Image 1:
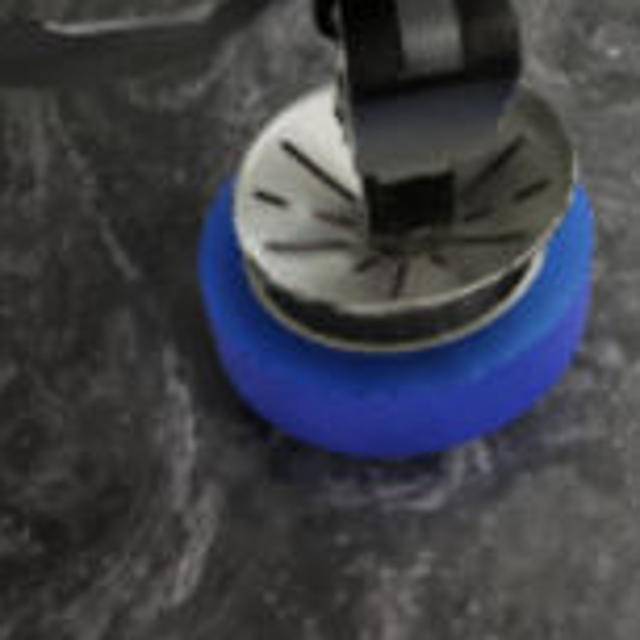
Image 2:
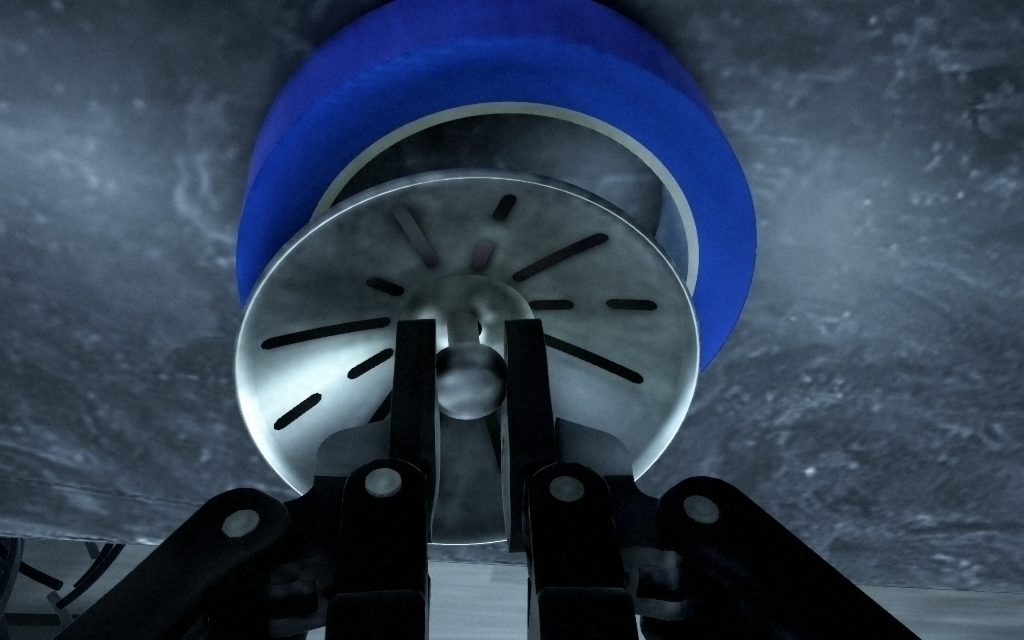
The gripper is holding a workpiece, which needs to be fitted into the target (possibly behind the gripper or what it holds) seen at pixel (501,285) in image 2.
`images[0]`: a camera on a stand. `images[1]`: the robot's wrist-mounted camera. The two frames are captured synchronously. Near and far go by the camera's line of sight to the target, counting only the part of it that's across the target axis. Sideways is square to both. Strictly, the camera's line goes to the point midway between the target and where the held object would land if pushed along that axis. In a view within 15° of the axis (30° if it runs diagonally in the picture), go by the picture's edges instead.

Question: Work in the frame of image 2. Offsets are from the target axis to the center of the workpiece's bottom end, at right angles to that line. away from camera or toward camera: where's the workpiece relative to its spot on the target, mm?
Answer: away from camera, 2.8 mm

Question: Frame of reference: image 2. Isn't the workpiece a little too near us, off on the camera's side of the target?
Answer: No

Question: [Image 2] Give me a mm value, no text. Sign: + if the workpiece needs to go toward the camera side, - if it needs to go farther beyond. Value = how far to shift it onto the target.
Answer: 2.8

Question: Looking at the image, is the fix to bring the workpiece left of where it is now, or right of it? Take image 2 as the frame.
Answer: The fix is to bring it right.

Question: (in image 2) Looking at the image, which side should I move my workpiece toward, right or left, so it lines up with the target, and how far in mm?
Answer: Right, 7.8 mm

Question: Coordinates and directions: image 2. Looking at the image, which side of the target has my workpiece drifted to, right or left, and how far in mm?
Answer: Left, 7.8 mm

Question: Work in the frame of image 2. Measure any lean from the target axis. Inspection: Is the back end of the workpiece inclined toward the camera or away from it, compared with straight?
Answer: The back end is inclined 3.9° toward the camera.

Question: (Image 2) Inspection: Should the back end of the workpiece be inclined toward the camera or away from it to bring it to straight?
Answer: The back end should be inclined 3.9° away from the camera.

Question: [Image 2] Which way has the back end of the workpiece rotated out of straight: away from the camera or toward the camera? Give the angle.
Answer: Toward the camera, 3.9°
